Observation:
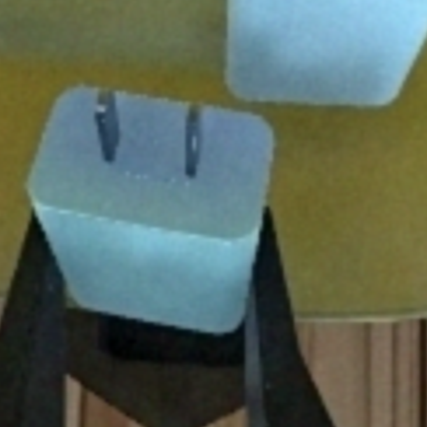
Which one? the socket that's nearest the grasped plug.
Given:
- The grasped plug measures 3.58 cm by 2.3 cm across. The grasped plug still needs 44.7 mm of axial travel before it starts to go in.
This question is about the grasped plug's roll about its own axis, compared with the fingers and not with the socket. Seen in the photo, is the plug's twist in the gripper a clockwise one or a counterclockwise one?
It's a clockwise twist.
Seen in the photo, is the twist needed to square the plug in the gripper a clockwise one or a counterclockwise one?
It's a counterclockwise twist.
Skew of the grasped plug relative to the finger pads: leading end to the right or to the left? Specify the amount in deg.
0 deg
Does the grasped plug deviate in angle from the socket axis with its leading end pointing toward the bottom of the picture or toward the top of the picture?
down
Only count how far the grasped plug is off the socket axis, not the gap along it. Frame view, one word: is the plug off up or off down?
up
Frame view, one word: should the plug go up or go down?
down
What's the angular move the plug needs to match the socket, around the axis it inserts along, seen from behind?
7 degrees counterclockwise
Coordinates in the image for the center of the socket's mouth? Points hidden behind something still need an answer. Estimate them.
[177, 310]
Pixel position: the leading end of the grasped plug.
[162, 271]
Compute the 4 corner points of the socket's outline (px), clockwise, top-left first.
[104, 252], [258, 261], [254, 368], [94, 357]
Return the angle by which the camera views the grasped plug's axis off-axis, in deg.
21 deg
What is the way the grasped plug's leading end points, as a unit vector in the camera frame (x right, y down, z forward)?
[-0.03, 0.62, 0.78]
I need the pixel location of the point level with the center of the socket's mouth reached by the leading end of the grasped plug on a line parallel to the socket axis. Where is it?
[173, 302]
